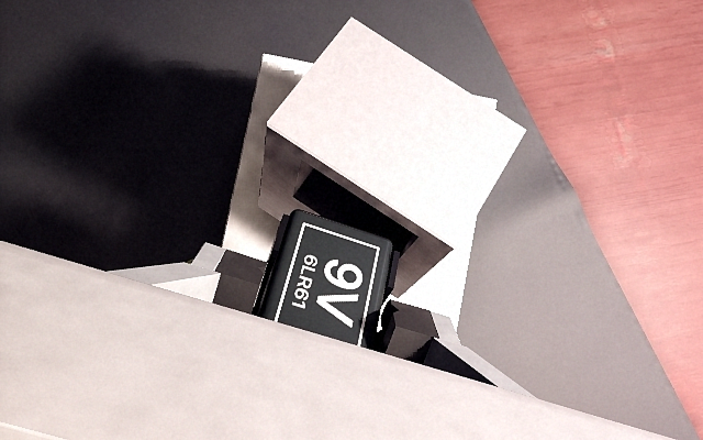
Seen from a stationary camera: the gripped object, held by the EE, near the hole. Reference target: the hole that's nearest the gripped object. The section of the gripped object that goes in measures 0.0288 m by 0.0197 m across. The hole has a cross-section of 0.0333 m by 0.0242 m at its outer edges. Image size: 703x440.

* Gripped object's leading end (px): [335, 239]
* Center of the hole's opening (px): [350, 215]
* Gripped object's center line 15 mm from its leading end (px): [322, 290]
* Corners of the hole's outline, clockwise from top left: [301, 159], [418, 236], [394, 264], [292, 196]
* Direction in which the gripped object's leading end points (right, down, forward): [0.19, -0.79, 0.58]
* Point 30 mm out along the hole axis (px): [284, 312]
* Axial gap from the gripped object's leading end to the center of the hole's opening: 8 mm
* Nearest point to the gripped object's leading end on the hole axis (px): [334, 238]
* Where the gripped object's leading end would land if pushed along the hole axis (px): [351, 215]
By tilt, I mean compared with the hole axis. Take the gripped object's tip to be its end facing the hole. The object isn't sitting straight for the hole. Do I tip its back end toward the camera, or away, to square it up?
Away
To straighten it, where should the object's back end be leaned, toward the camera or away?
It should be leaned away from the camera.
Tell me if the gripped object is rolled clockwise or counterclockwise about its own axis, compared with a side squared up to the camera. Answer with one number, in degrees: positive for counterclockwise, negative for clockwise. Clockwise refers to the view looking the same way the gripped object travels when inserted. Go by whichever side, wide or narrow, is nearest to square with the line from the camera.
-7
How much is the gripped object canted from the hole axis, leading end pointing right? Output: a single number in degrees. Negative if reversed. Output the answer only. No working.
-17
